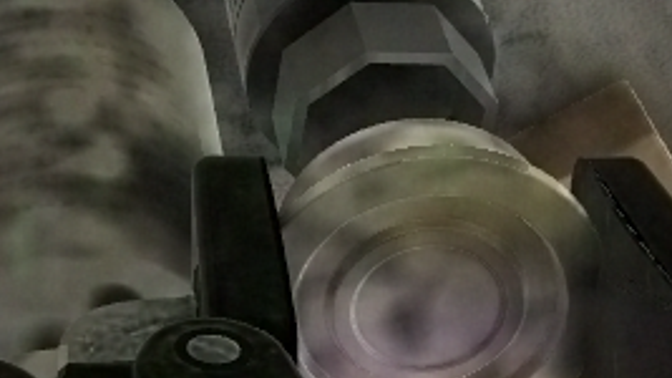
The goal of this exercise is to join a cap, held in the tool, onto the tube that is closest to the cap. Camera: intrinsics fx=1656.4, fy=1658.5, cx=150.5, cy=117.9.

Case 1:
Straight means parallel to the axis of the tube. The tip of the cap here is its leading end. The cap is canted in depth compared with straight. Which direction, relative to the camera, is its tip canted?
Away from the camera
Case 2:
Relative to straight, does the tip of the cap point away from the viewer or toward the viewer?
away
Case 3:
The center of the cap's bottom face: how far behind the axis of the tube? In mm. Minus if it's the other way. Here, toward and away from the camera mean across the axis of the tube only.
+3.5
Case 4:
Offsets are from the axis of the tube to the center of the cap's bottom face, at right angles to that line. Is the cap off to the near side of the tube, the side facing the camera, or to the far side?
far
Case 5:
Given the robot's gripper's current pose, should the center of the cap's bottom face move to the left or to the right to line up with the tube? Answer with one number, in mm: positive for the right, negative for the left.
+1.1
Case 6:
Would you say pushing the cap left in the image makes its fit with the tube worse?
Yes
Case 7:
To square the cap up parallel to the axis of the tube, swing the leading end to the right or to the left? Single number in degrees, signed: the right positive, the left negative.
-2.7
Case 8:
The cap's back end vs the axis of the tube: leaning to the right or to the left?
Left
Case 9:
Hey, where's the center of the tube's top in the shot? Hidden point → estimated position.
(390, 136)
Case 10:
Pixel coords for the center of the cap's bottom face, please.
(411, 236)
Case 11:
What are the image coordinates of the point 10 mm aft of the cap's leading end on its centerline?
(424, 294)
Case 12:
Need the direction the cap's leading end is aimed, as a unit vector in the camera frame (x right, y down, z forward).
[0.01, -0.51, 0.86]
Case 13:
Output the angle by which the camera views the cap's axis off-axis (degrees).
35.3°
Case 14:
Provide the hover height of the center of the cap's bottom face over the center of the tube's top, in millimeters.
12.0 mm
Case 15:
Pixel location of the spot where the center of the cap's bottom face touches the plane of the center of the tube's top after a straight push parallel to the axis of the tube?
(388, 163)
